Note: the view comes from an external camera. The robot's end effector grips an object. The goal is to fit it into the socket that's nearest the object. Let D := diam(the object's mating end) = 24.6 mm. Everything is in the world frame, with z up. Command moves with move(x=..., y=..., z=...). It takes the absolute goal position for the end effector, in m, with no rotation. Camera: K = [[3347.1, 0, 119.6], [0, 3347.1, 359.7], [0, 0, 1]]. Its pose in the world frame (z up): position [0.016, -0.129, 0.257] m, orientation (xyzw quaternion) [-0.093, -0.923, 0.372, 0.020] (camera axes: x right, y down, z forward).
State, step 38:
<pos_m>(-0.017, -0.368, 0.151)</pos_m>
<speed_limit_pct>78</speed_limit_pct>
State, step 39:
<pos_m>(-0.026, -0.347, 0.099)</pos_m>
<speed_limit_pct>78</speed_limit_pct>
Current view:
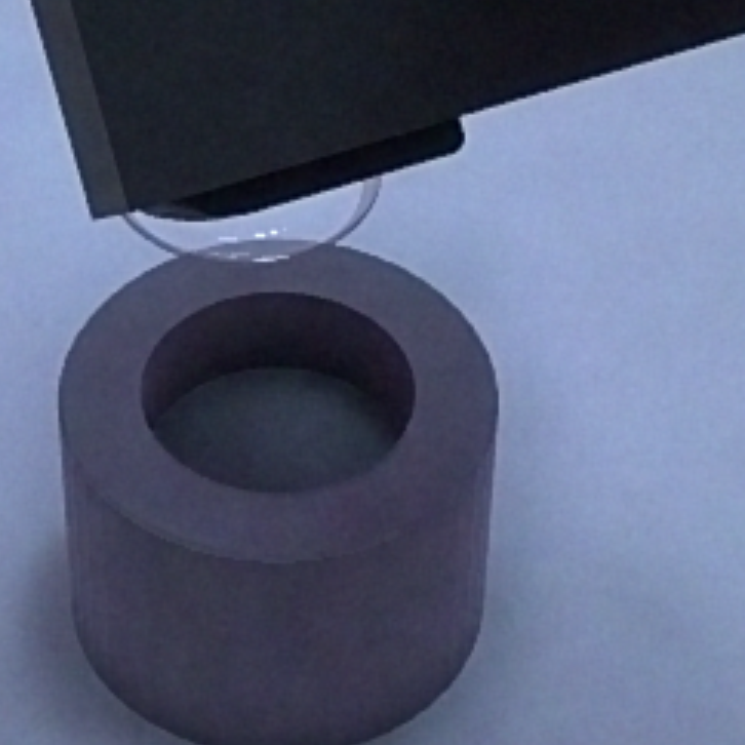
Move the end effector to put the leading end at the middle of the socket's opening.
move(x=-0.029, y=-0.347, z=0.072)

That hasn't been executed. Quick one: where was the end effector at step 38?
(-0.017, -0.368, 0.151)

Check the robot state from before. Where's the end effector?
(-0.026, -0.347, 0.099)

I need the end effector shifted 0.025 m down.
move(x=-0.026, y=-0.347, z=0.074)
